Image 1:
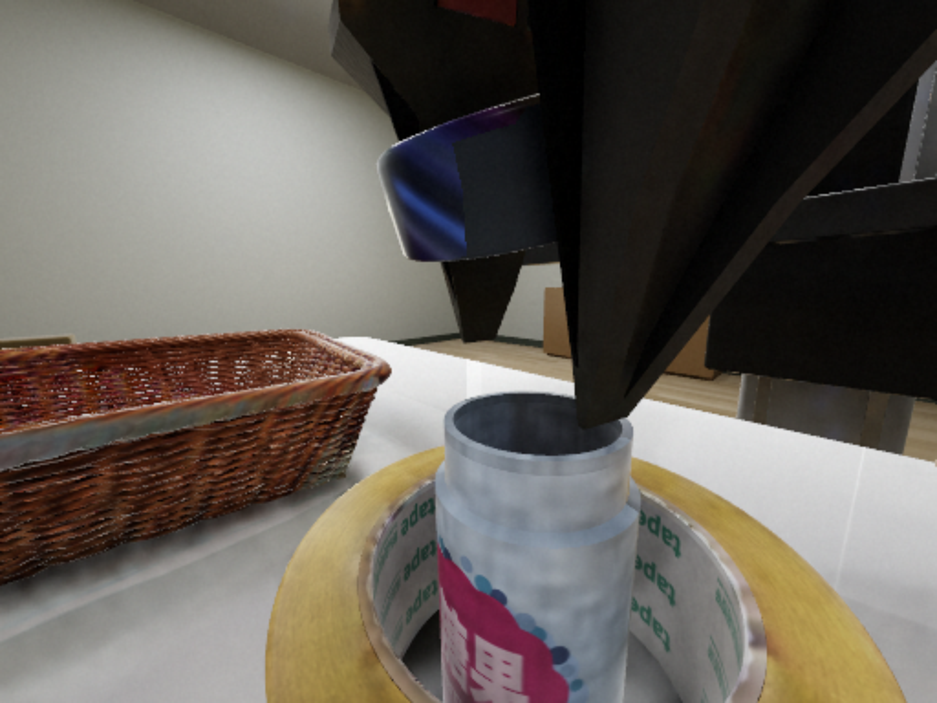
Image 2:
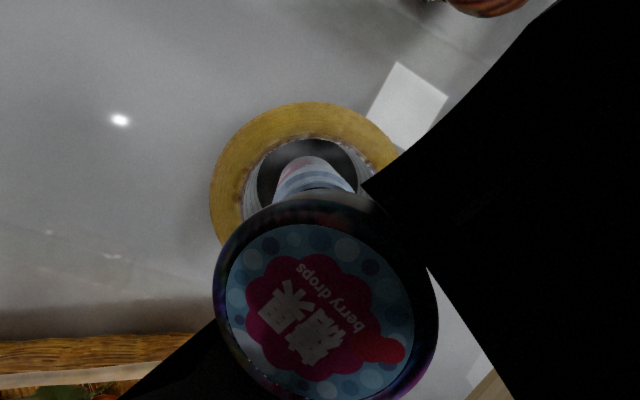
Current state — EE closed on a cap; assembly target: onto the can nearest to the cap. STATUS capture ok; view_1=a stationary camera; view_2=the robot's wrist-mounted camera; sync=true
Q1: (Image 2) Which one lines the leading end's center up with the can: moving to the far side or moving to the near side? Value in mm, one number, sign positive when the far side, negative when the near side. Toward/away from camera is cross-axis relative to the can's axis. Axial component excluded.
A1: 2.9
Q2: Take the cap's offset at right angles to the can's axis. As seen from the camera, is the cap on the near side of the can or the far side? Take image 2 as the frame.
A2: near
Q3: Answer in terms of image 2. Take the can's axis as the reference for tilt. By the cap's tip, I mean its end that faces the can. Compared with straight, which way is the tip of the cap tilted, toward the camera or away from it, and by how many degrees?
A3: Away from the camera, 11°
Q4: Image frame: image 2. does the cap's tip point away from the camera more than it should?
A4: yes
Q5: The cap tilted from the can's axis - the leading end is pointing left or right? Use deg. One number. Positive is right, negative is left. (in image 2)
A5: 18
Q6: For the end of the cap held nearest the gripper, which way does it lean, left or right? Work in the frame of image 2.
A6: left
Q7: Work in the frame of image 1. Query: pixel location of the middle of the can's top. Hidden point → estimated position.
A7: (533, 417)
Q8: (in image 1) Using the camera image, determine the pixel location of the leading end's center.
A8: (523, 222)
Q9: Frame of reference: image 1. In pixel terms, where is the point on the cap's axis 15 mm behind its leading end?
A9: (510, 136)
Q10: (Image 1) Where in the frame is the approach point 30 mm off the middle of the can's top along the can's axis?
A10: (537, 278)
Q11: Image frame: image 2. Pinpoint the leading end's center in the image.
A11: (328, 277)
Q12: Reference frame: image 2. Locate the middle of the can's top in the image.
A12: (318, 226)
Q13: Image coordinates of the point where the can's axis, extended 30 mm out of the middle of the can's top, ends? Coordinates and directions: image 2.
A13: (327, 264)
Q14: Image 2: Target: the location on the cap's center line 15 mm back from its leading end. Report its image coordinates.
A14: (313, 311)
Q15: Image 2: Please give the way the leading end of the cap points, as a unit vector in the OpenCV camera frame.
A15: [0.24, -0.17, 0.95]
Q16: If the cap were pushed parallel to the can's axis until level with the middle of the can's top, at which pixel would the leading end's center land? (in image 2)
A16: (315, 220)
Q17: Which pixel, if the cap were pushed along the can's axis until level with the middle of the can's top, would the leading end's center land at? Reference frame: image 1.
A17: (520, 417)
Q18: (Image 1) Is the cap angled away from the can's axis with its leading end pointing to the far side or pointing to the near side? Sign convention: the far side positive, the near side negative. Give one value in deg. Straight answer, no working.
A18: 19
